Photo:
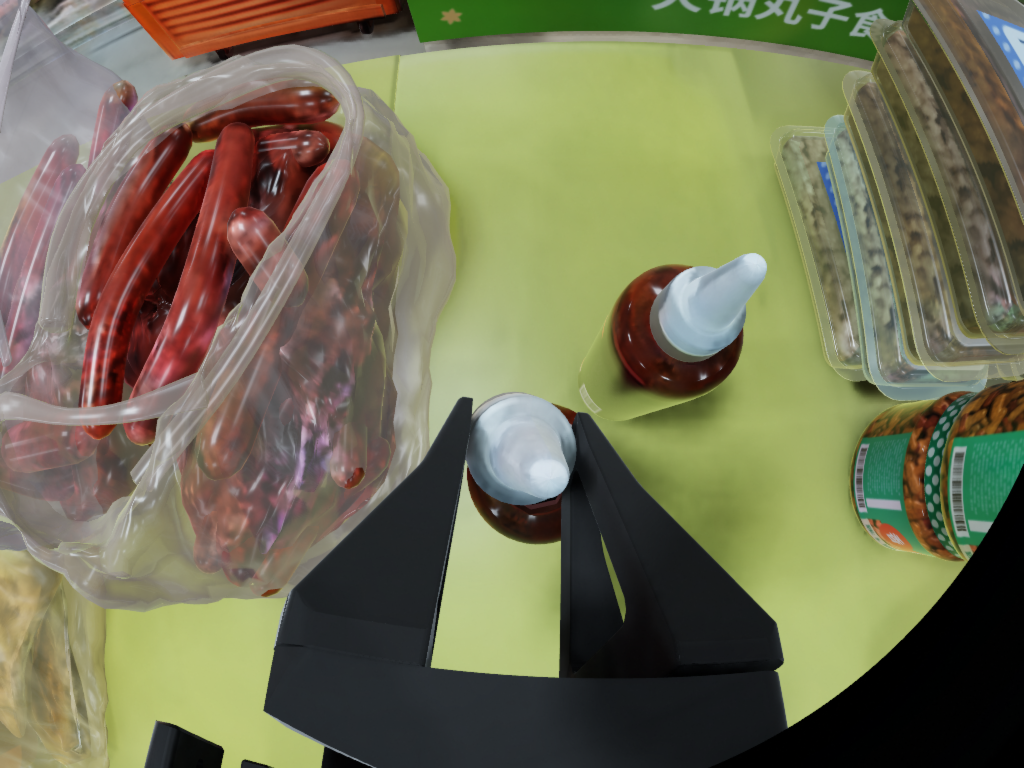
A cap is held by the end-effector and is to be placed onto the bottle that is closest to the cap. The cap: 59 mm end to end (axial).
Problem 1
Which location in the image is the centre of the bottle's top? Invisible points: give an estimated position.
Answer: [536, 475]
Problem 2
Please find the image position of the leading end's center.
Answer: [513, 442]
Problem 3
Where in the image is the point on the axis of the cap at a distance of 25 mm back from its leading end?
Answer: [525, 454]
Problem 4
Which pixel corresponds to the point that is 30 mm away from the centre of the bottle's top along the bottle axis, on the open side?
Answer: [534, 478]
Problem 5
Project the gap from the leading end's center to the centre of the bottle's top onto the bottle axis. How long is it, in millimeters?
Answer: Hard to tell when looking along the axis: probably 0 to 15 mm. A look from the side would help.
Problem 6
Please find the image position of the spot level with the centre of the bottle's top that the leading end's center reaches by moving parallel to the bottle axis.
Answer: [515, 443]
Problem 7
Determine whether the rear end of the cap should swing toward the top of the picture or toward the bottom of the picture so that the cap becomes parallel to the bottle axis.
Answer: up
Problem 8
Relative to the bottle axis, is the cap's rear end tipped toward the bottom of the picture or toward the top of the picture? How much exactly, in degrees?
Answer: 8.7° down
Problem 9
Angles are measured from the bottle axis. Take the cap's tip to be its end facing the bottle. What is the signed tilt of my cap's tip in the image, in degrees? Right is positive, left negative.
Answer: -9.5°
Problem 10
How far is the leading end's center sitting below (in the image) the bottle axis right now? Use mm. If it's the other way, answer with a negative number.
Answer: -9.3
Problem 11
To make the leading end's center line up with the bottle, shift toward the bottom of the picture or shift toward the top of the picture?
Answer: down
